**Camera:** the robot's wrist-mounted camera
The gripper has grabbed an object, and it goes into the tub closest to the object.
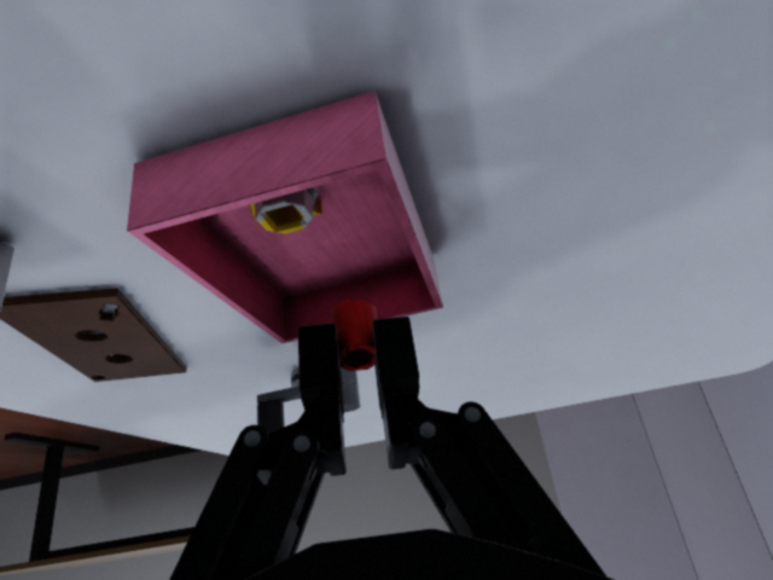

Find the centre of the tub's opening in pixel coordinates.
(319, 277)

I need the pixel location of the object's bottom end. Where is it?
(366, 319)

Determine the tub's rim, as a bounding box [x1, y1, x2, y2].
[141, 168, 436, 340]

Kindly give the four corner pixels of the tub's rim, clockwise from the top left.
(141, 233), (378, 168), (436, 306), (284, 340)

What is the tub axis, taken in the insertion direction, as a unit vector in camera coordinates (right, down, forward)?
[-0.13, -0.89, 0.44]

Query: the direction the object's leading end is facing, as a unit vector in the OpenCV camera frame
[-0.12, -0.75, 0.65]

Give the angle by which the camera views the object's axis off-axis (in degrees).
53

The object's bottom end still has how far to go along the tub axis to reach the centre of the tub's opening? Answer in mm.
29.6 mm

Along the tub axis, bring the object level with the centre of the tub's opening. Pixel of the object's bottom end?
(355, 230)

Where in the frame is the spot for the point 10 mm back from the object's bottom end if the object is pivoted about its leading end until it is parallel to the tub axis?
(370, 354)

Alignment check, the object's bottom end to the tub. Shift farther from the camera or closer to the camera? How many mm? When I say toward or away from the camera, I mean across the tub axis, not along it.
27.7 mm farther

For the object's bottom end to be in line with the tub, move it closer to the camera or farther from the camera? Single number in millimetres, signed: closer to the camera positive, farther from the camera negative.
-27.7

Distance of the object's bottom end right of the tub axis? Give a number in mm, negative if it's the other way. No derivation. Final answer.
13.1

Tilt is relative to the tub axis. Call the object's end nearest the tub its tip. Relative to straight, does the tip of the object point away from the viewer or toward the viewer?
away

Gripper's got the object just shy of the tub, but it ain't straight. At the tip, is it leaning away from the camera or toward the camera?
Away
